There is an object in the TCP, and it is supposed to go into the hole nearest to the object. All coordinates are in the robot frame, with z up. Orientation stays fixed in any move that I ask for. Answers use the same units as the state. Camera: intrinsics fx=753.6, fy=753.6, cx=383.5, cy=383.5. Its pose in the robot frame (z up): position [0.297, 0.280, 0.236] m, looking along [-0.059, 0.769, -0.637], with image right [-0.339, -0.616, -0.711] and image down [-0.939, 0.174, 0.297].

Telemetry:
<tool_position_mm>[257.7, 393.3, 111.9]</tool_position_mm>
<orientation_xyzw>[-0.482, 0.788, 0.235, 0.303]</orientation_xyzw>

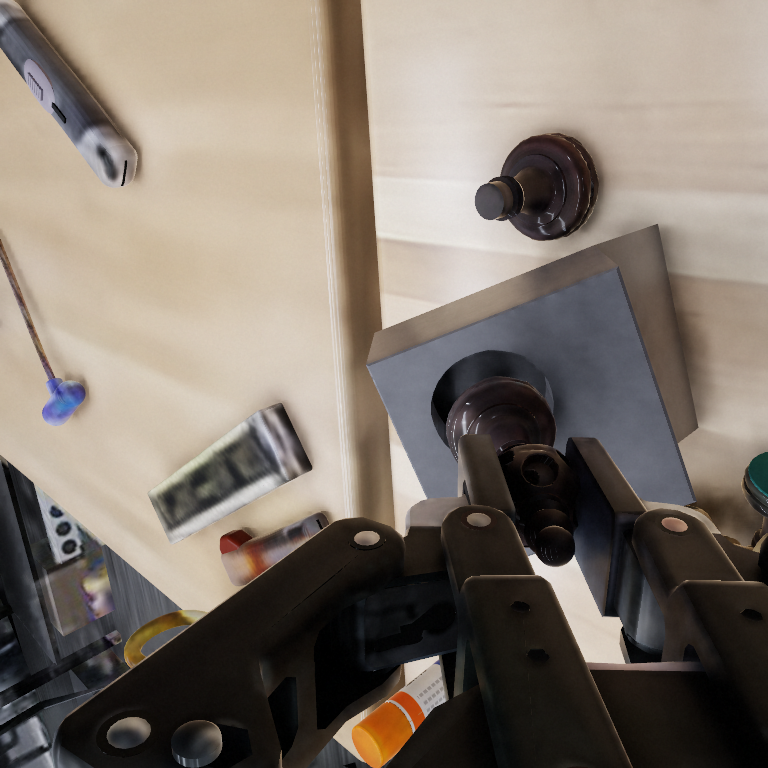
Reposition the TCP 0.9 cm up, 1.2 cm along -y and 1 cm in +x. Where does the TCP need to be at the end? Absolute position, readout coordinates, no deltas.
[267.7, 381.3, 120.9]
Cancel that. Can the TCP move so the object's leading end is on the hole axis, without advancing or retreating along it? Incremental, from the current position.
[3.4, -0.4, 0.8]
